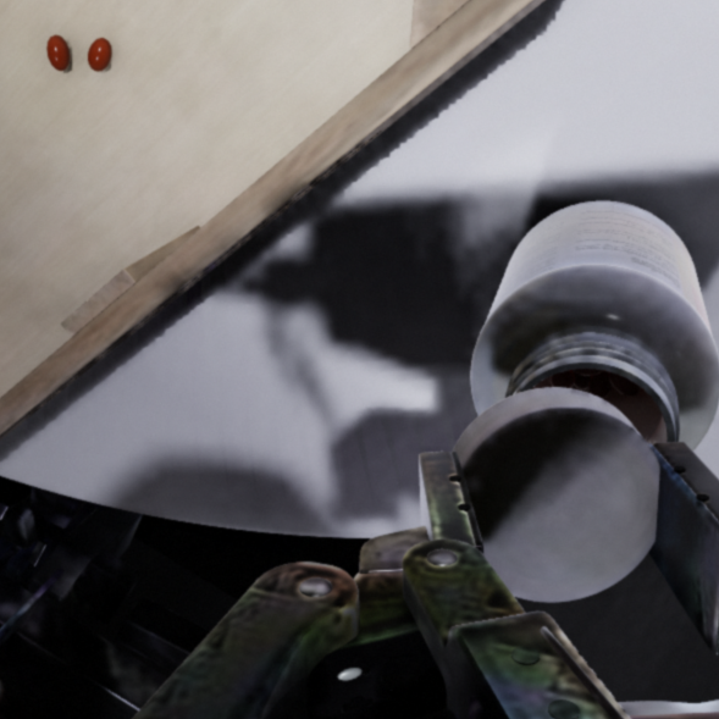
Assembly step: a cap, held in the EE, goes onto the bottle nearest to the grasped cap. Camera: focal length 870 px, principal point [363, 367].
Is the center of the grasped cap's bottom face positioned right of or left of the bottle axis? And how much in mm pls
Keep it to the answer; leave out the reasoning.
6.9 mm left
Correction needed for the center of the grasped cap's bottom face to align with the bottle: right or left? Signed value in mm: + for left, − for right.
-6.9
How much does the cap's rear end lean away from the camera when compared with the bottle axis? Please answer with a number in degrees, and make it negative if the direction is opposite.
-8
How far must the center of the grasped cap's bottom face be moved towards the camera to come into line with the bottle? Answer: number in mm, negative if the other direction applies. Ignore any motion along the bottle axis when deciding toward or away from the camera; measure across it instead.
4.1
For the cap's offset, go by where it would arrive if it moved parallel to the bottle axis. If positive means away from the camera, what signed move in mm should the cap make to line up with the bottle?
-4.1 mm
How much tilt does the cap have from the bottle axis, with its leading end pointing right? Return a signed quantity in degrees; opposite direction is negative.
-16
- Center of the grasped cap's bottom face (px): [546, 484]
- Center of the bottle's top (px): [587, 438]
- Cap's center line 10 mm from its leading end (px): [558, 507]
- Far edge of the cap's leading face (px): [540, 575]
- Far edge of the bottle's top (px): [578, 510]
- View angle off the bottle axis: 28 degrees
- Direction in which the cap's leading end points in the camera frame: [-0.02, -0.29, 0.96]
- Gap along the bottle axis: 13.3 mm
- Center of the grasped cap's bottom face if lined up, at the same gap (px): [584, 471]
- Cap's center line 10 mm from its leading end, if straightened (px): [542, 512]
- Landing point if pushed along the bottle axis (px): [551, 451]
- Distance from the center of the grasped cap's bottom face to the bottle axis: 8.0 mm
